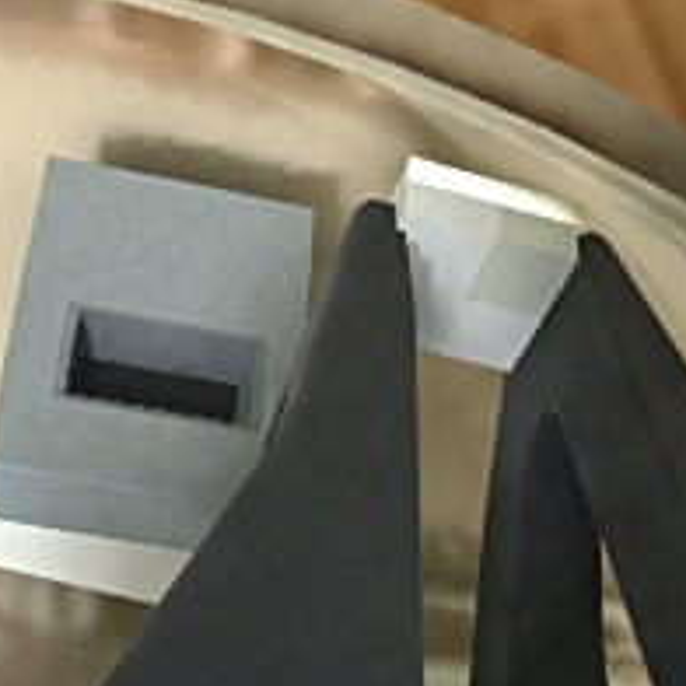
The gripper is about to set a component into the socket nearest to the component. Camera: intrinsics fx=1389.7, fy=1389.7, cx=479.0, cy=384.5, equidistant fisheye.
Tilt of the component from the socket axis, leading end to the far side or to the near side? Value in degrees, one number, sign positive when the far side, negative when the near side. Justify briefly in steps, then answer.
If it were straight, the component would be seen about 38° from end-on
It's seen about 43° from end-on
Its back end leans 43 - 38 = 5° to the far side, so its leading end points to the near side
=> -5
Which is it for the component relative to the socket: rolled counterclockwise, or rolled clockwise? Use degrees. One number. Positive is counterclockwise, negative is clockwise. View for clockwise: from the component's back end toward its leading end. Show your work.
Across its leading end, its midline runs from [353, 303] to [519, 345]
Matched to the socket, that would run from [353, 308] to [519, 340]
So it's rolled about 4° clockwise
=> -4
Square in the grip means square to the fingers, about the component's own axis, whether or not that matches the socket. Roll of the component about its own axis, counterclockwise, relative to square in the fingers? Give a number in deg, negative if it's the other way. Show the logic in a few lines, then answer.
Across its leading end, its midline runs from [353, 303] to [519, 345]
Square in the fingers, that would run from [353, 304] to [519, 344]
So it's rolled about 1° clockwise
=> -1
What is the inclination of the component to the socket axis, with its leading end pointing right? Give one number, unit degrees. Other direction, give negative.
2
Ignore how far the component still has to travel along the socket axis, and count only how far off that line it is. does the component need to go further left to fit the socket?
yes
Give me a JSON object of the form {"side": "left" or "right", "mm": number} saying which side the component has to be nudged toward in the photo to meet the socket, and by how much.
{"side": "left", "mm": 21.7}
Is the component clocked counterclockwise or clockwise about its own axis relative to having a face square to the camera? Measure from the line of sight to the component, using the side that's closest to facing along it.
Counterclockwise
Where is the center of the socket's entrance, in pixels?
[162, 366]
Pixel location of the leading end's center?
[437, 324]
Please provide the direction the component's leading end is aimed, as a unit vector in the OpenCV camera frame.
[-0.34, 0.57, 0.75]
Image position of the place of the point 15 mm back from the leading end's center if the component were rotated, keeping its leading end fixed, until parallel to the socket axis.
[500, 222]
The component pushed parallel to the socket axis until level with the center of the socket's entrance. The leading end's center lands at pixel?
[354, 461]
